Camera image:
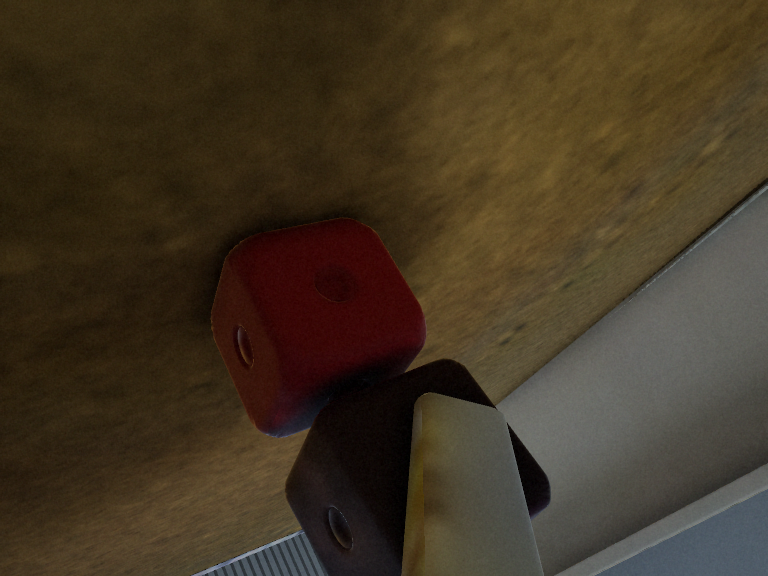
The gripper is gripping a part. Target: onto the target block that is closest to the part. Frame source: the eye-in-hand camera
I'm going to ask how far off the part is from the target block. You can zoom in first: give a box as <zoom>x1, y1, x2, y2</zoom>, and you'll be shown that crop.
<zoom>180, 246, 510, 576</zoom>
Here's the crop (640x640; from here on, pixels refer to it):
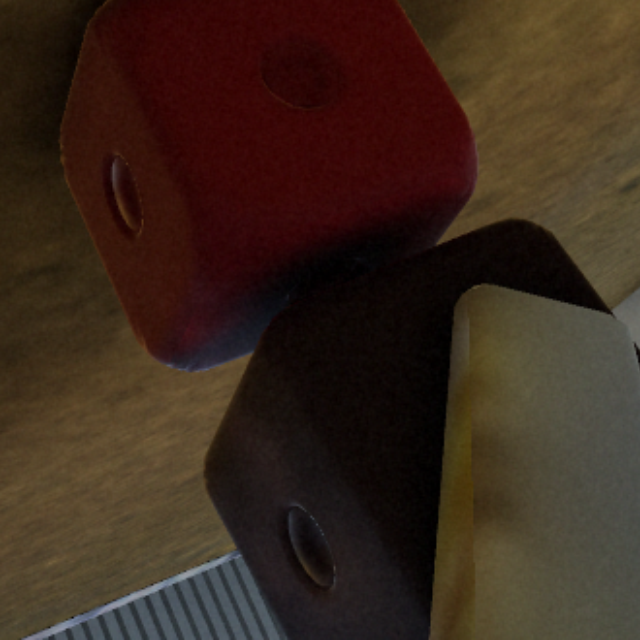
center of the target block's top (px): [326, 283]
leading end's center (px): [358, 334]
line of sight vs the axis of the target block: 73 degrees
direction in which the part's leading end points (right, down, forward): [-0.53, -0.73, 0.43]
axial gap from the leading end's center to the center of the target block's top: 4.6 mm
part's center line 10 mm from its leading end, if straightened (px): [400, 416]
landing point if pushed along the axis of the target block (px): [339, 298]

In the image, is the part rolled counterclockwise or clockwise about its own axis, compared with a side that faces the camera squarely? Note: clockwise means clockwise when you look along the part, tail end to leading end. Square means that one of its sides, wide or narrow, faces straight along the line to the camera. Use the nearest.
clockwise

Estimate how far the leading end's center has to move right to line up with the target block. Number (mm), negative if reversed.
-0.5

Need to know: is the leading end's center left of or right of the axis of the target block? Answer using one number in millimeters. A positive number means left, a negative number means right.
-0.5

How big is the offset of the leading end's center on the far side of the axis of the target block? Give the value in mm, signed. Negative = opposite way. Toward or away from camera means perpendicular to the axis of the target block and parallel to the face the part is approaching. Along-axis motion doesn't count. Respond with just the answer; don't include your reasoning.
7.5

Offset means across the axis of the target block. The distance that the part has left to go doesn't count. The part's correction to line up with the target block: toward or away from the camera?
Toward

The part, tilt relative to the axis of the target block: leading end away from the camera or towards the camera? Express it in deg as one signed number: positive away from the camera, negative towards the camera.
3

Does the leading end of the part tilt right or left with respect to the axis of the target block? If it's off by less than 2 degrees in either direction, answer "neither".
left

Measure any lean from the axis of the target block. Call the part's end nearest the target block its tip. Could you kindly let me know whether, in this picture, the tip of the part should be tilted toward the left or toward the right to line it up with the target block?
The tip should be tilted toward the right.

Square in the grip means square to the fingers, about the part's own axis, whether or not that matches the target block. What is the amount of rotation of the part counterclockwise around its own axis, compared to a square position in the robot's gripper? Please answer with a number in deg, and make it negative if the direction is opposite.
1
